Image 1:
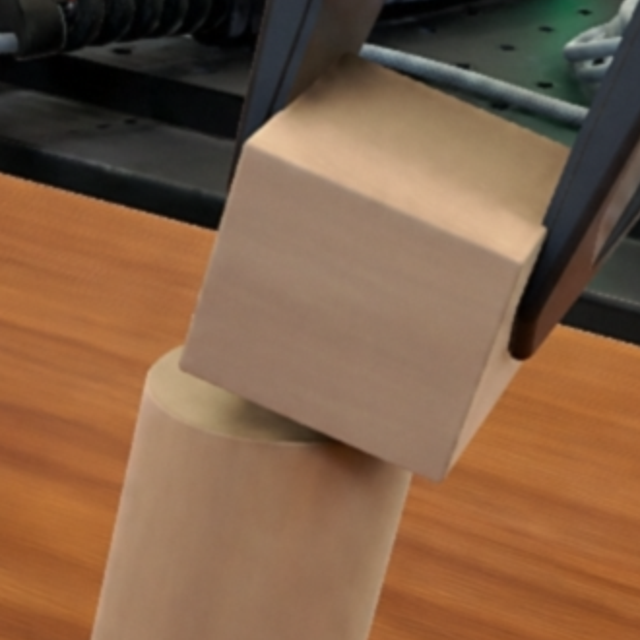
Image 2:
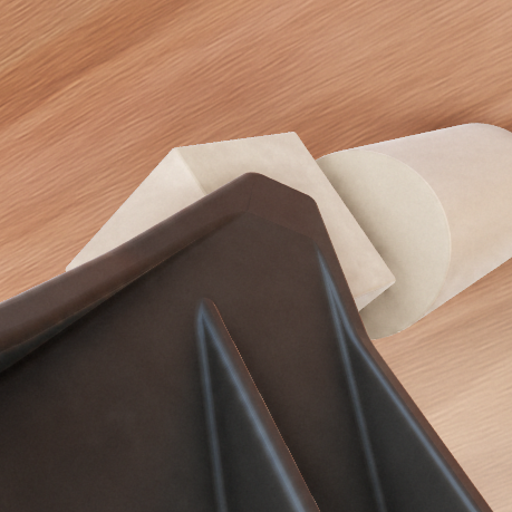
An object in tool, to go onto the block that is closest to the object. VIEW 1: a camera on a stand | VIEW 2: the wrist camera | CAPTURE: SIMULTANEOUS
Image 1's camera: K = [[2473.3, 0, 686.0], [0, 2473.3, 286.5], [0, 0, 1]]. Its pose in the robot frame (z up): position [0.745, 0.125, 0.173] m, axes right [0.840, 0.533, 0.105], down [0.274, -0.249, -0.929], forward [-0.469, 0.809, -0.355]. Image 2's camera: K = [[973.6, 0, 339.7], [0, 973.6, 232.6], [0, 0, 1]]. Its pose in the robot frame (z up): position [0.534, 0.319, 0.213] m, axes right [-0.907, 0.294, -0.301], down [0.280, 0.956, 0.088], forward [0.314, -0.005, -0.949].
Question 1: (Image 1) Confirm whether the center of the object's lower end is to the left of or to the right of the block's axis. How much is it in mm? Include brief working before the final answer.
Leading end at [355, 369], block at [290, 381]
Gap along the axis ≈ 5.1 mm
Pushed straight on, it lands at [352, 413]
Its miss has a component of 63.6 px right
Scale that way ≈ 9.18 px/mm
Offset = 63.6 / 9.18 = 6.9 mm
Final answer: 6.9 mm right
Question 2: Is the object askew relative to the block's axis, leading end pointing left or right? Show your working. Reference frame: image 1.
Leading end at [355, 369]
20 mm back along its center line: [407, 215]
If it were straight, that would be at [366, 195]
The difference has a component of 41.7 px right
At about 9.61 px/mm, that's 41.7 / 9.61 = 4.3 mm
Its tail end leans asin(4.3 / 20) = 12° that way, so its leading end points left
Final answer: Left
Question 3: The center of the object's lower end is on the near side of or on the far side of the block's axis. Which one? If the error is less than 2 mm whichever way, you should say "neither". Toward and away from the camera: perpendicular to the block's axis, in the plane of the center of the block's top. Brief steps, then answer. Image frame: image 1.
Image 1: leading end at [355, 369], block at [290, 381]
Image 2: leading end at [286, 257], block at [356, 245]
Let g be the gap along the axis, d the offset away from image 1's camera, and s the offset to the right in image 1
s ≈ 6.9 mm
In image 1 it looks 1.6 mm out along the axis: 0.92 g + 0.4 d - 0.01 s = 1.6
In image 2 it looks -2.0 mm across the axis (down is positive): 0.8 d + 0.6 s = -2.0
Solving: g = 5.2 mm, d = -7.7 mm
Final answer: Near side
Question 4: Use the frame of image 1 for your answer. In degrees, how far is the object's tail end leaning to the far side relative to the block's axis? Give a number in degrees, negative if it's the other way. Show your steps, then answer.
If it were straight, the object would be seen about 67° from end-on
It's seen about 58° from end-on
Its tail end leans 67 - 58 = 9° to the near side, so its leading end points to the far side
Final answer: -9
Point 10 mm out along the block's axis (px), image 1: [294, 298]
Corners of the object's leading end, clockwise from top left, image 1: [278, 261], [520, 368], [440, 489], [174, 371]
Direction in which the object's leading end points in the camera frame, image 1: [-0.33, 0.82, 0.46]
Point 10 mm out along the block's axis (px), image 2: [337, 252]
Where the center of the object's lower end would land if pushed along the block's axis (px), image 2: [297, 253]
